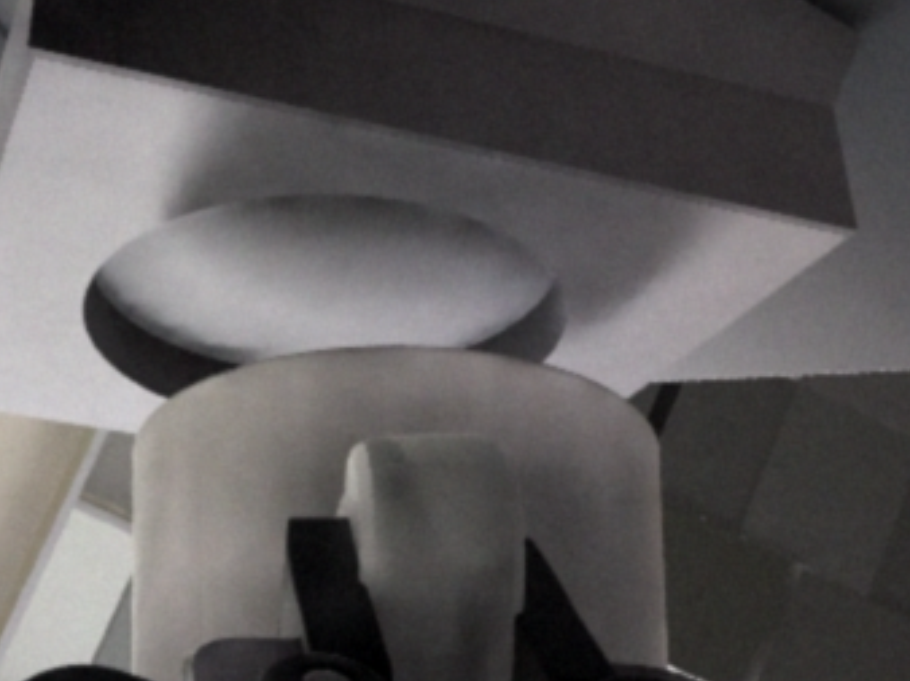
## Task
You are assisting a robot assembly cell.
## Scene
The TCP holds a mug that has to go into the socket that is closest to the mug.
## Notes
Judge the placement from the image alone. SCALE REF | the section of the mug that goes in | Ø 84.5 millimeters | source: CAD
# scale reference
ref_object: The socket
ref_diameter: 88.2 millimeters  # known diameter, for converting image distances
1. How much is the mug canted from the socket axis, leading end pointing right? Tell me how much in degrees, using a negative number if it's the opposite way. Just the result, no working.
0

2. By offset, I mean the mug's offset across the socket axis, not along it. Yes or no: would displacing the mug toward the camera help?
No

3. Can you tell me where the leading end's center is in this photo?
(388, 458)

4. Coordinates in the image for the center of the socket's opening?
(320, 327)

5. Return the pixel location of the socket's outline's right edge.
(566, 325)

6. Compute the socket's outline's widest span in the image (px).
484 px

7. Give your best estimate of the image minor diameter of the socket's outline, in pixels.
231 px

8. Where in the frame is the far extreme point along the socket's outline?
(325, 426)

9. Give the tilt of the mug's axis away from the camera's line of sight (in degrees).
68°

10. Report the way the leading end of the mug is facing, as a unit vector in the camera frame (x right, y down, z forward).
[0.05, -0.89, 0.45]

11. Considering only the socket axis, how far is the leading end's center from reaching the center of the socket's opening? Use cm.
3.2 cm

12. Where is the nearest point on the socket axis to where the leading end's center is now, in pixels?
(320, 490)

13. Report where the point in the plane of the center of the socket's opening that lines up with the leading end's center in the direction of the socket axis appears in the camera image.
(385, 288)
